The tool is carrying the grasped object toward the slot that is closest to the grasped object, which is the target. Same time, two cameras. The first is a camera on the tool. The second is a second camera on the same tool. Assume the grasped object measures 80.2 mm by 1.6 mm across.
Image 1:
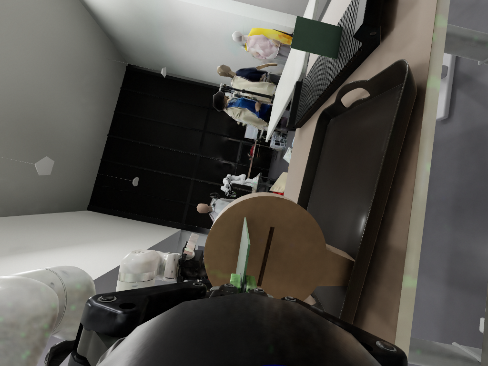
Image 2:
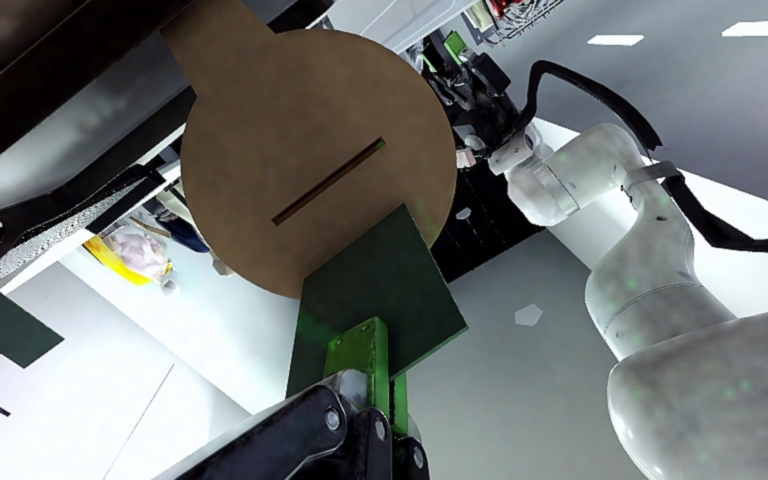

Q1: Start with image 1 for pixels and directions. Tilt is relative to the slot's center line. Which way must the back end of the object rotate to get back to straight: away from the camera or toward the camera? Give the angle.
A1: Away from the camera, 6°
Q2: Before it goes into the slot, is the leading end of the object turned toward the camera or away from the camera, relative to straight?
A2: away
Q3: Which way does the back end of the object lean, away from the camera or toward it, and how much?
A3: Toward the camera, 6 degrees.
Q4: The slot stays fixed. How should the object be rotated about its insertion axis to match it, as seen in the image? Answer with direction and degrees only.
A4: clockwise 3 degrees
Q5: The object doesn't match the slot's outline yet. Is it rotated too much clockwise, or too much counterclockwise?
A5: It's rotated too much counterclockwise.
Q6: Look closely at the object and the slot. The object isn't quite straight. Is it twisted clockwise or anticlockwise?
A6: anticlockwise
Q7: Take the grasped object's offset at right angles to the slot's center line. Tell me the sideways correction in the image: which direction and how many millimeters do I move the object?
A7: Right, 31.2 mm
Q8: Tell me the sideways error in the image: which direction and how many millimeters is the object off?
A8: Left, 31.2 mm
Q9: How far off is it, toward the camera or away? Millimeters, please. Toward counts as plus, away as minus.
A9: +21.9 mm
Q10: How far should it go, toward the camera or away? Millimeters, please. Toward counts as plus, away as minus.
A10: -21.9 mm
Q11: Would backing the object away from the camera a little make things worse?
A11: No
